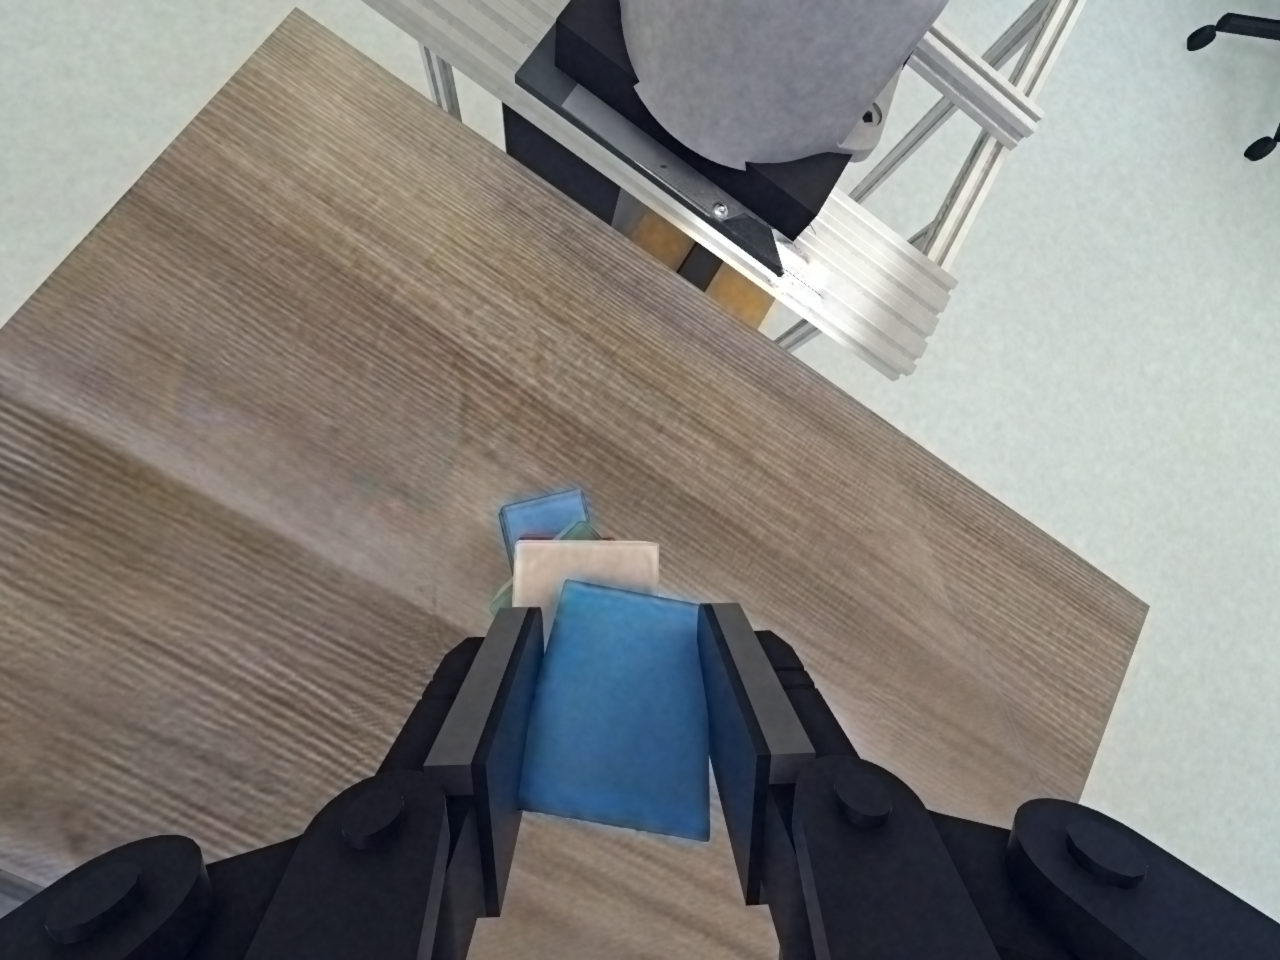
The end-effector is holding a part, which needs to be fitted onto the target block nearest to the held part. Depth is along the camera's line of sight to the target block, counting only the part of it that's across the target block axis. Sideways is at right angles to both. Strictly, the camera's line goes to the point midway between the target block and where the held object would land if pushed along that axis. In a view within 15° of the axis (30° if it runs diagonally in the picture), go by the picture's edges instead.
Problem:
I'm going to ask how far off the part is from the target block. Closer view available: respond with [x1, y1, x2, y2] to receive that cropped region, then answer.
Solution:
[390, 390, 860, 860]
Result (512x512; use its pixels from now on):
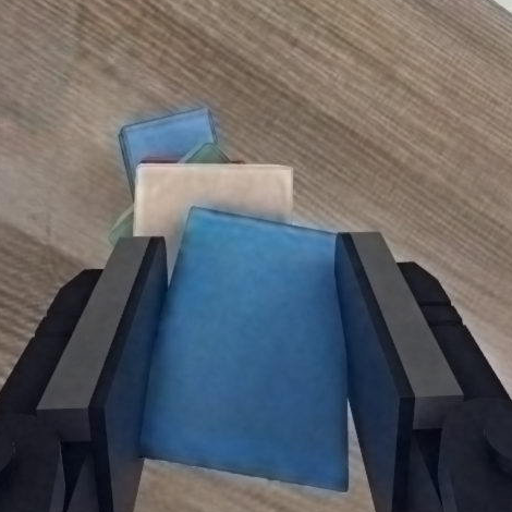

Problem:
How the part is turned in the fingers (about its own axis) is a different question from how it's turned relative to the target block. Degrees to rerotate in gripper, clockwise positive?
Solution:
-12°

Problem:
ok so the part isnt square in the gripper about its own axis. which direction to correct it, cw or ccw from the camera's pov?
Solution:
ccw

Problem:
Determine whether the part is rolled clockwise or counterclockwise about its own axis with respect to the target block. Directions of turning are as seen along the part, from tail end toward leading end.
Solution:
clockwise

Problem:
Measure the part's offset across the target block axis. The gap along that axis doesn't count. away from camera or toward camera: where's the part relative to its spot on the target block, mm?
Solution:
away from camera, 12 mm

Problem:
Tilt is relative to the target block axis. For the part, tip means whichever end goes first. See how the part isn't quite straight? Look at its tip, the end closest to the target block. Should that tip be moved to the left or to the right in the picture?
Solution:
Left

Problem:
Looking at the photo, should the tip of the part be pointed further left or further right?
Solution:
It should be pointed further left.

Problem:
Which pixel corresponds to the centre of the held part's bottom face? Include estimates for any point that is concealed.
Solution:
[254, 296]

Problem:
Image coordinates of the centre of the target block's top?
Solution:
[215, 242]

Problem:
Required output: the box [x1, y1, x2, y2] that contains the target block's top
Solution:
[128, 164, 294, 324]

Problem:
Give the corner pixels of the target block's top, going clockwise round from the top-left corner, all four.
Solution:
[134, 164], [294, 166], [292, 317], [128, 324]

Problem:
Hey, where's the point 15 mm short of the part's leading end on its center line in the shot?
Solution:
[255, 325]

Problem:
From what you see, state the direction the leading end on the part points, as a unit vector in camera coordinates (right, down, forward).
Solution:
[-0.05, 0.07, 1.00]

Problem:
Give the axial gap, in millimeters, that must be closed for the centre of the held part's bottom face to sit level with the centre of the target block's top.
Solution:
Hard to tell from nearly end-on: probably 0 to 11 mm. A look from the side would help.

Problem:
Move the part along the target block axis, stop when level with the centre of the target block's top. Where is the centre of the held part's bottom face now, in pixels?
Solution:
[250, 290]

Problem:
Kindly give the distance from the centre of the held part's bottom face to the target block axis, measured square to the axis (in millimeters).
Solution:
12
